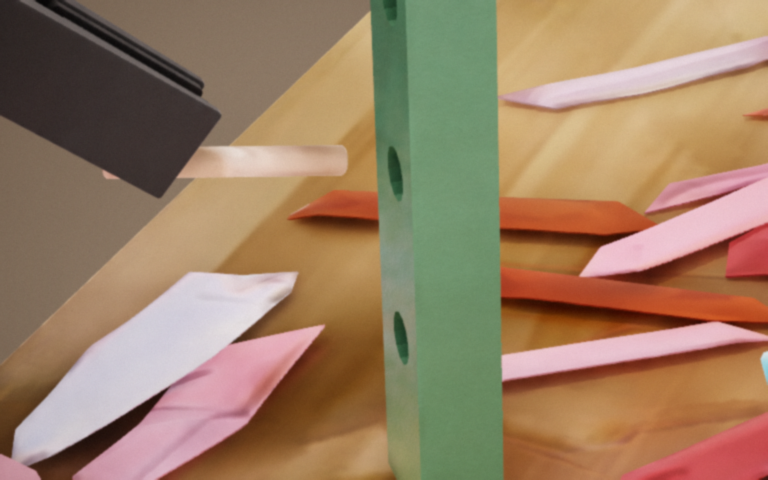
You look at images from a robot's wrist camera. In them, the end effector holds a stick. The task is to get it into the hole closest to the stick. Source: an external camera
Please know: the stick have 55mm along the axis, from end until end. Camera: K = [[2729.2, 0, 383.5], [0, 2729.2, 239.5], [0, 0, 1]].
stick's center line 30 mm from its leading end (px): (214, 161)
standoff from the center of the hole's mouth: 11.7 mm
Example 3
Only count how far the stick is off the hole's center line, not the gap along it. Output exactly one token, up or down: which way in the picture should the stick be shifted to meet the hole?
down
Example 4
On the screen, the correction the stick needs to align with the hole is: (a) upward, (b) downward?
(b) downward
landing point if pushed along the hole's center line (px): (394, 152)
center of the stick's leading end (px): (344, 160)
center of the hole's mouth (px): (395, 173)
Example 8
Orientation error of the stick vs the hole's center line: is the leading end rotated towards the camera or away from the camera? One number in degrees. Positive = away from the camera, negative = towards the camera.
3
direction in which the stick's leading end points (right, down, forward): [0.96, -0.02, 0.27]
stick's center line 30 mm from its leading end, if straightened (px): (215, 180)
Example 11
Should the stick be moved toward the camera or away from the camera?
away from the camera
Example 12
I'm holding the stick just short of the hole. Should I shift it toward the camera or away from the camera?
I should shift it away from the camera.
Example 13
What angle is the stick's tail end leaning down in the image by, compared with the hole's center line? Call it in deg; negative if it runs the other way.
-8
